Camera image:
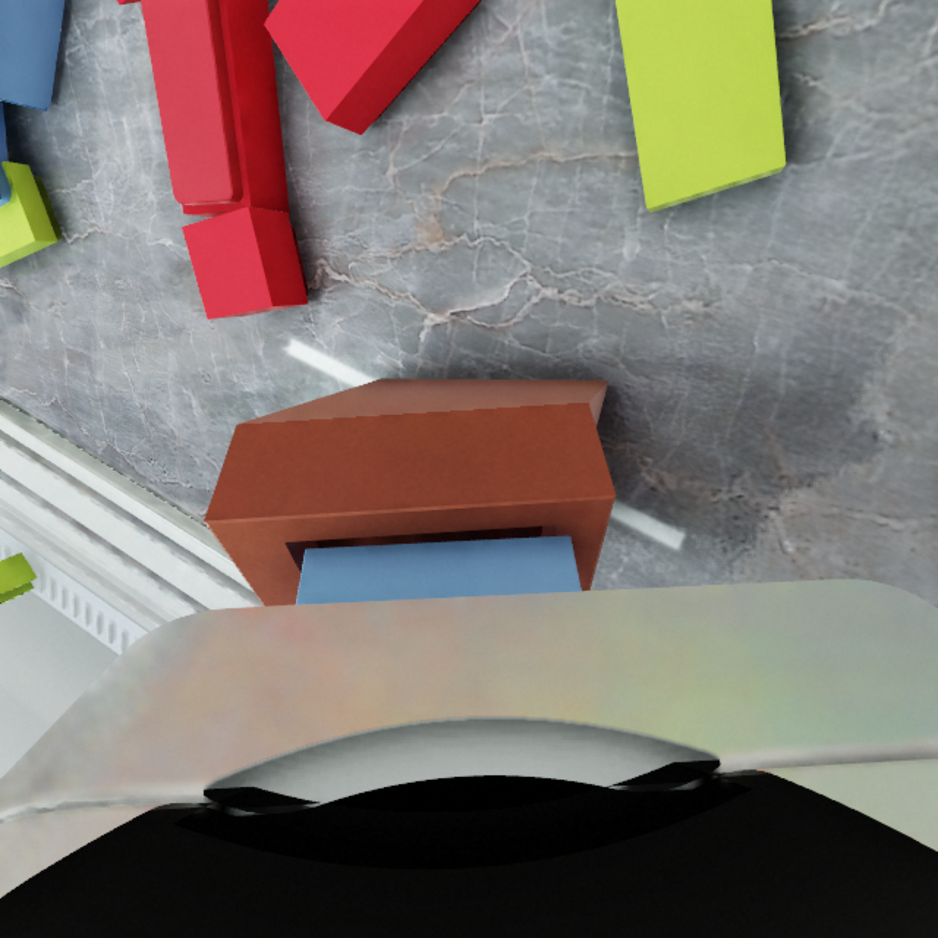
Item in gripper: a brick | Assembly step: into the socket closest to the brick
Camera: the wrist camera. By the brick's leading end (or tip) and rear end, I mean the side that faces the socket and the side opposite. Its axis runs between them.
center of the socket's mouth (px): (427, 569)
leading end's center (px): (441, 574)
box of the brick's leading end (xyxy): [304, 535, 570, 607]
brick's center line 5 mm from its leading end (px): (442, 591)
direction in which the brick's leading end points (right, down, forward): [-0.05, -0.76, 0.64]
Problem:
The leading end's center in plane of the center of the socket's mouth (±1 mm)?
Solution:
yes
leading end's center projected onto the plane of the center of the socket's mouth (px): (441, 572)
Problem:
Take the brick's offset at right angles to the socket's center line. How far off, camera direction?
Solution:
1.8 mm too far from the camera.
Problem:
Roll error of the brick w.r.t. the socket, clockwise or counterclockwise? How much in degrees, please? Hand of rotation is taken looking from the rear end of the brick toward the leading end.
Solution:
clockwise, 1 degree
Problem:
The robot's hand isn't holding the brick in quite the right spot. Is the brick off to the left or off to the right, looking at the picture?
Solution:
It's off to the right.
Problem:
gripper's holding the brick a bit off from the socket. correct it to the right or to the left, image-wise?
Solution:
to the left
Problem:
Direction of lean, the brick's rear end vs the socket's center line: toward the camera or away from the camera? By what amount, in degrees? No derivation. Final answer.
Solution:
away, 1 degree
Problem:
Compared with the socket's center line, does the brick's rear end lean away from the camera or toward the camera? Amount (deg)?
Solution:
away, 1 degree
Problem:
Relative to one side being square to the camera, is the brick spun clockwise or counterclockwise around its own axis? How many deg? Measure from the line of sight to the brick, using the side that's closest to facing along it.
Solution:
counterclockwise, 2 degrees
